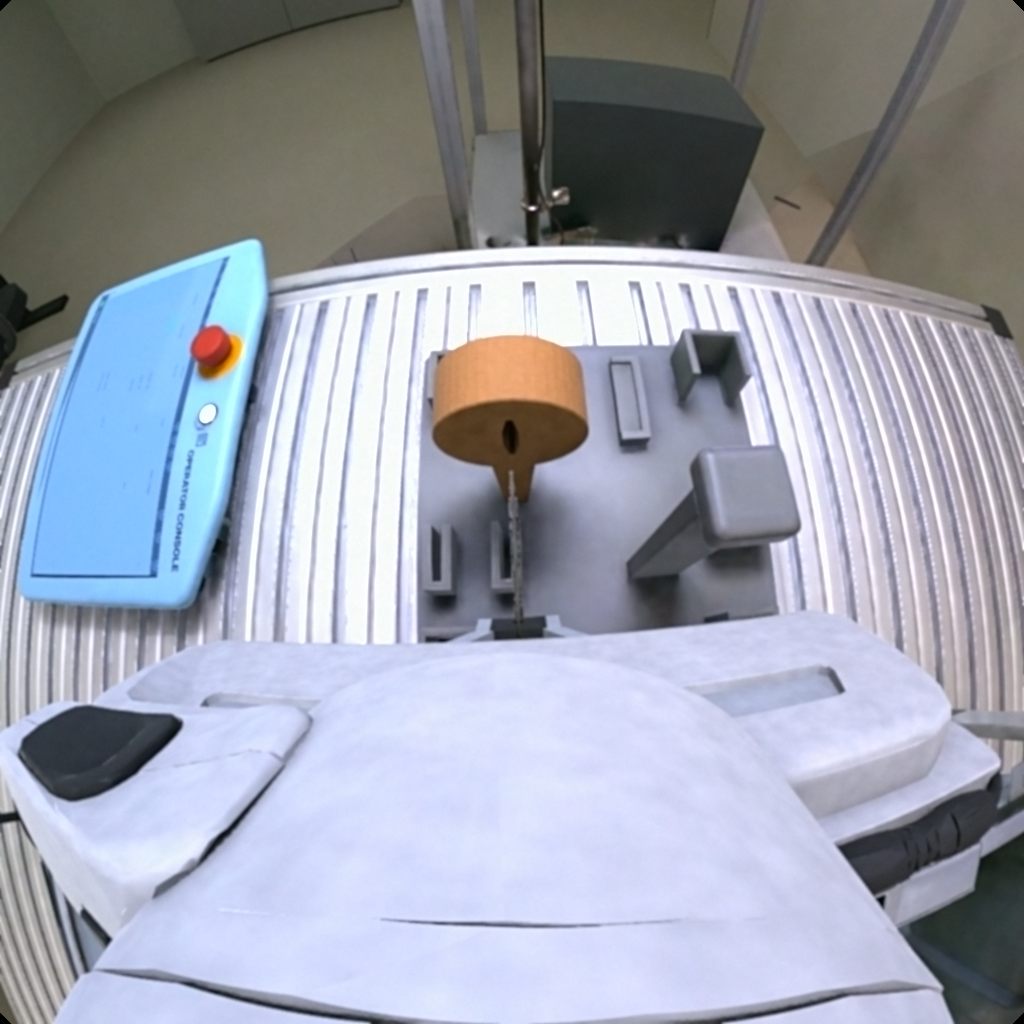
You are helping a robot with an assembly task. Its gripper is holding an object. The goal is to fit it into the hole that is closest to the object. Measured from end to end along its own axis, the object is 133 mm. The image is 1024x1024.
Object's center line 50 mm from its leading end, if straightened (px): [516, 602]
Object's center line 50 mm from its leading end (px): [519, 601]
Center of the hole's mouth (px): [510, 438]
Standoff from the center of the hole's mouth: 14.1 mm
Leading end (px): [512, 483]
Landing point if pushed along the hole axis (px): [511, 453]

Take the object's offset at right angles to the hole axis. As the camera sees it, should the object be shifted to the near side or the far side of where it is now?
the near side

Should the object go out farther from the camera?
No
